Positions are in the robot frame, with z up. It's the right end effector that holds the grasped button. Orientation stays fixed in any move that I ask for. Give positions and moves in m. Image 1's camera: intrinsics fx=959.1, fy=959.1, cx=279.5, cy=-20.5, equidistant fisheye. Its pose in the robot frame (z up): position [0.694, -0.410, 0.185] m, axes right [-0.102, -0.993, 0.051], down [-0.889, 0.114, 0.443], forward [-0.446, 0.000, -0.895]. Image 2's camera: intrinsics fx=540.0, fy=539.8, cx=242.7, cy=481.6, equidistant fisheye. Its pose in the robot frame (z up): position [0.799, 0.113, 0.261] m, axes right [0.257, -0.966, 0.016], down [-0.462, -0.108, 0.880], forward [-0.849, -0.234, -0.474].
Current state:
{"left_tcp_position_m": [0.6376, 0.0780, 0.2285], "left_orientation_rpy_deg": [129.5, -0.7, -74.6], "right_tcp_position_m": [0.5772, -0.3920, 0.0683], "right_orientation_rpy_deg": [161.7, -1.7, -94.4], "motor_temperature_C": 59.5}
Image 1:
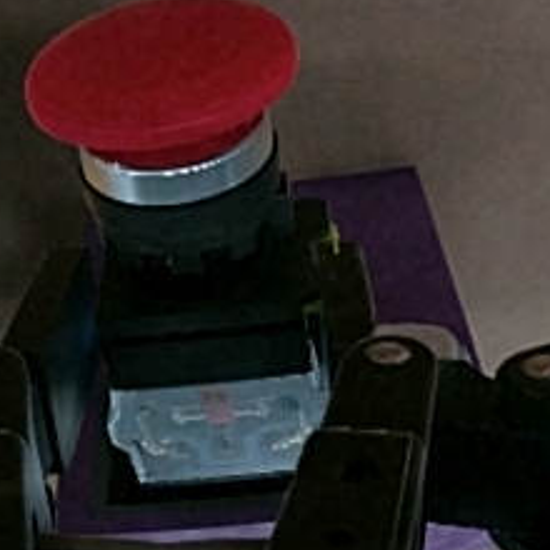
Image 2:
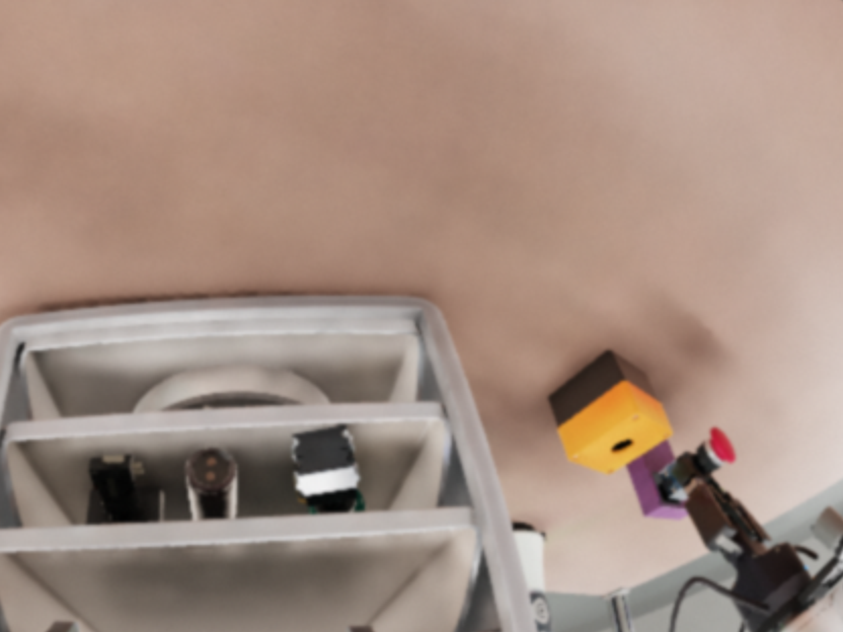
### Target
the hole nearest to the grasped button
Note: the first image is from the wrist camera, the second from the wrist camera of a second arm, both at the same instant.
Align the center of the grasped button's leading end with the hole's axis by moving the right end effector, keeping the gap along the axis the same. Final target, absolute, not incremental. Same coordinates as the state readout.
[0.5773, -0.3875, 0.0684]

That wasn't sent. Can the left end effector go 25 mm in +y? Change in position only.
[0.0000, 0.0250, 0.0000]
